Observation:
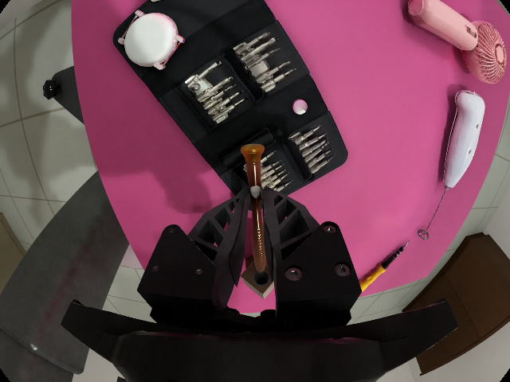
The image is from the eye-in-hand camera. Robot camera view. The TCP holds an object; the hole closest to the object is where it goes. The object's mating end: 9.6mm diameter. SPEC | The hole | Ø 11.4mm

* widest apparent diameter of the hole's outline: 14 px
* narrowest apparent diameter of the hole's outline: 13 px
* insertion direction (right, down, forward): [0.05, 0.55, 0.83]
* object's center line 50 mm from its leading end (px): [256, 214]
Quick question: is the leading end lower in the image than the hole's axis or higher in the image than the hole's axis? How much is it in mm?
higher, 4.7 mm
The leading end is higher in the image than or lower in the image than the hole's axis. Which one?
higher
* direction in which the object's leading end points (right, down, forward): [0.07, 0.92, 0.39]
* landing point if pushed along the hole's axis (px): [260, 272]
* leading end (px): [260, 269]
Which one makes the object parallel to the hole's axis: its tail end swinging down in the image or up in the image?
down
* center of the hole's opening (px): [261, 277]
